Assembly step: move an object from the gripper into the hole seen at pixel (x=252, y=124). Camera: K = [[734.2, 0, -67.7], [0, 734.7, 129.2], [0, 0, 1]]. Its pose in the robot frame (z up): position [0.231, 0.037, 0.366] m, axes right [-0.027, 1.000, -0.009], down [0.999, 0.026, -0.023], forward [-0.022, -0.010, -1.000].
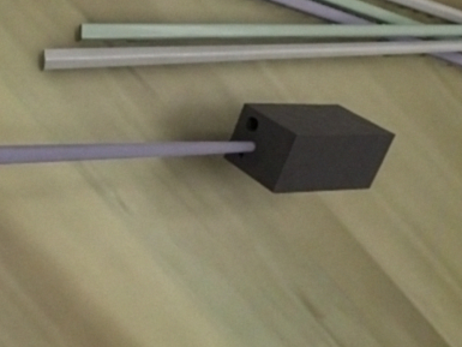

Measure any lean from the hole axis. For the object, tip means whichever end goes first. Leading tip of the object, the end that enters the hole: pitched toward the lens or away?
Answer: Away

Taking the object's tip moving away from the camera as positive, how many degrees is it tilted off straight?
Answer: 3°
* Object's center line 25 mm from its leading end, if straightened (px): [202, 147]
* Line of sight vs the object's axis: 41°

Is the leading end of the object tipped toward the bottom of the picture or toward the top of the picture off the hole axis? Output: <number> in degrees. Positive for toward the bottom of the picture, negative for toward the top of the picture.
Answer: -1

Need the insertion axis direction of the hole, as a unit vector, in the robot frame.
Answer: [-0.04, 0.92, -0.40]
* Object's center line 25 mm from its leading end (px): [205, 147]

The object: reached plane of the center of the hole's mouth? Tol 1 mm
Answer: Yes
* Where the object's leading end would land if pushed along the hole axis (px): [252, 146]

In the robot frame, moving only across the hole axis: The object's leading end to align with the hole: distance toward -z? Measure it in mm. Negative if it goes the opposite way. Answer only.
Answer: -0.1

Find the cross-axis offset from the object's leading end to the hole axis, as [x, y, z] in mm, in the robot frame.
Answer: [-8.7, -0.3, 0.1]
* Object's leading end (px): [251, 146]

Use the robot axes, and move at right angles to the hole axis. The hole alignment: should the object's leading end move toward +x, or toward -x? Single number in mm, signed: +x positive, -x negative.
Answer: -8.7
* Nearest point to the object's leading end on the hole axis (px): [251, 124]

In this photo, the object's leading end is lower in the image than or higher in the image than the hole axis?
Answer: Lower

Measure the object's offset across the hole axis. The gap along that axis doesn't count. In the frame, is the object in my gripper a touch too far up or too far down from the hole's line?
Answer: down

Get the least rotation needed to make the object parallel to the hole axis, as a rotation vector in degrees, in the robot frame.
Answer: [3, 0, -1]
